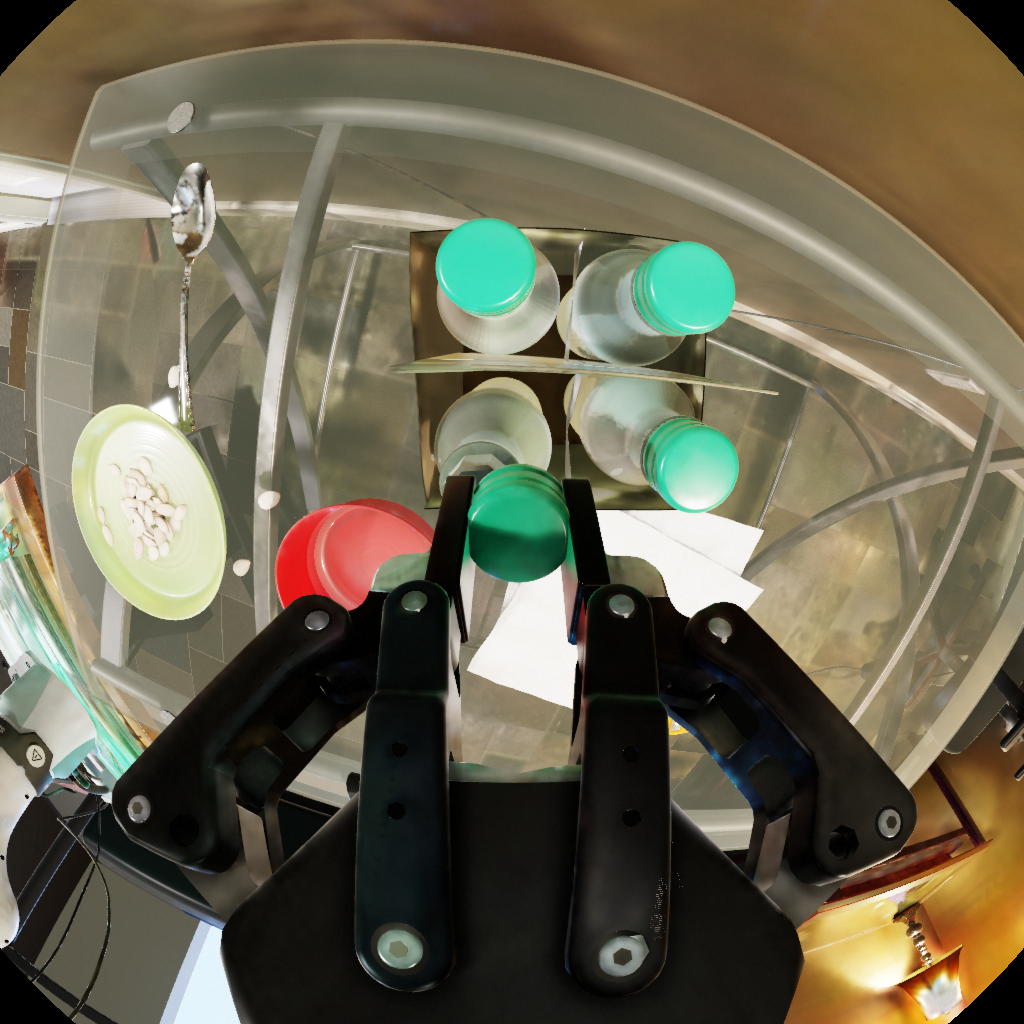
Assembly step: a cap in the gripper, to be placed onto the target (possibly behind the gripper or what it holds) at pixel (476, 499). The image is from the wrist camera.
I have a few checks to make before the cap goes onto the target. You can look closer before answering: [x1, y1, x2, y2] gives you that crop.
[390, 380, 680, 670]
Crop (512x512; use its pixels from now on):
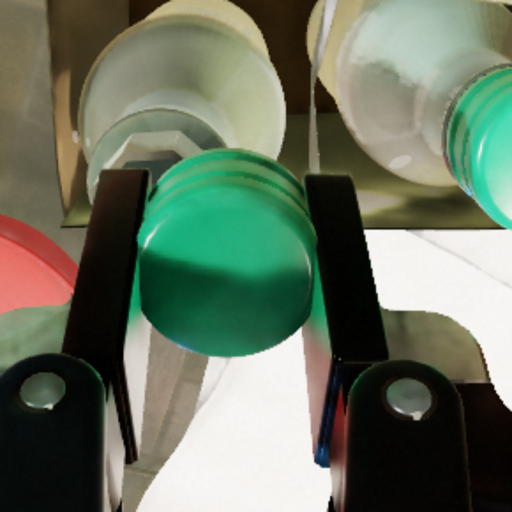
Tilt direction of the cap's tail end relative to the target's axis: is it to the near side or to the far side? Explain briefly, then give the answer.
If it were straight, the cap would be seen about 20° from end-on
It's seen about 24° from end-on
Its tail end leans 24 - 20 = 4° to the far side, so its leading end points to the near side
So: far side
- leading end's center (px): (228, 229)
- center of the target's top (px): (153, 210)
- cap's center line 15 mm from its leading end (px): (226, 275)
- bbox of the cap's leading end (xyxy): [142, 146, 315, 305]
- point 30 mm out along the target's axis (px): (131, 290)
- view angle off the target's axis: 19°
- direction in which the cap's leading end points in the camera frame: [0.03, -0.40, 0.91]
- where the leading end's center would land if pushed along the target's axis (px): (228, 213)
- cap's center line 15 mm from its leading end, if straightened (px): (228, 268)
